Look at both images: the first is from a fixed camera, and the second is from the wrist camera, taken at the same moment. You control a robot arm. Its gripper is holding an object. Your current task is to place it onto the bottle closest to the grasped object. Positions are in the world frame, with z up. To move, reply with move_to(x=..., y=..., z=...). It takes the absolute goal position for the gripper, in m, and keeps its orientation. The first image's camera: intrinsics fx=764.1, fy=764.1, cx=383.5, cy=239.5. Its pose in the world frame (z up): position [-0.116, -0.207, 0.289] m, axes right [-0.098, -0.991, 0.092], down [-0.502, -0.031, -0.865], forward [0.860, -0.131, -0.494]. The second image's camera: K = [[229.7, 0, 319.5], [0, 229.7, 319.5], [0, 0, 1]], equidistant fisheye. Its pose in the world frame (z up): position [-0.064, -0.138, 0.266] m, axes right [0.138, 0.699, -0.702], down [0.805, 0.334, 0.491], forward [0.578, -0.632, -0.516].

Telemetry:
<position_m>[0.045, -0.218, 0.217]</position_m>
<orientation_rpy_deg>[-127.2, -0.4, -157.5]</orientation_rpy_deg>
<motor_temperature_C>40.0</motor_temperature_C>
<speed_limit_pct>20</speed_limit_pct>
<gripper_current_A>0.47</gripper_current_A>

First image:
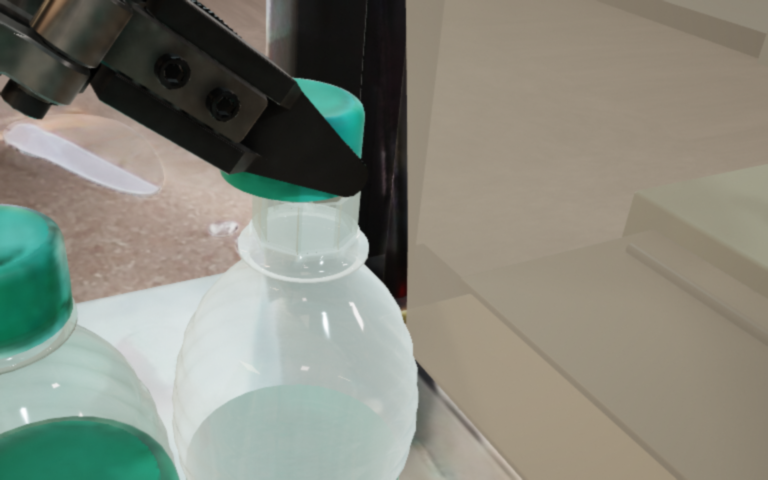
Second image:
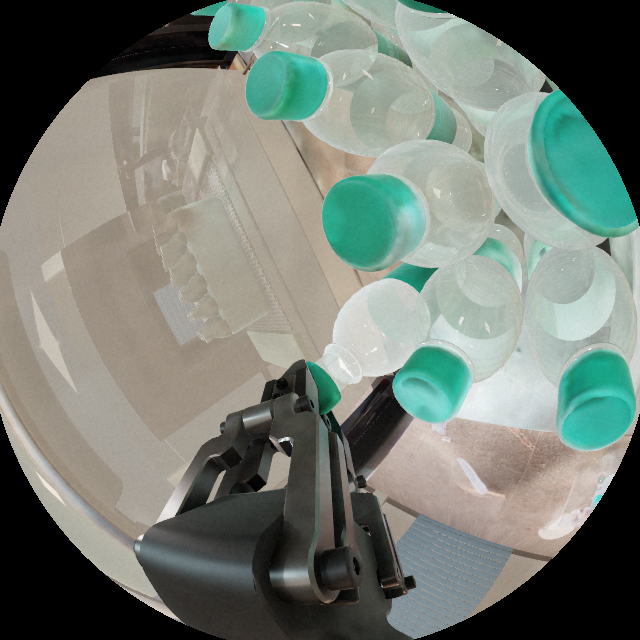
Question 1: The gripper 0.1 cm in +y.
move_to(x=0.045, y=-0.217, z=0.217)
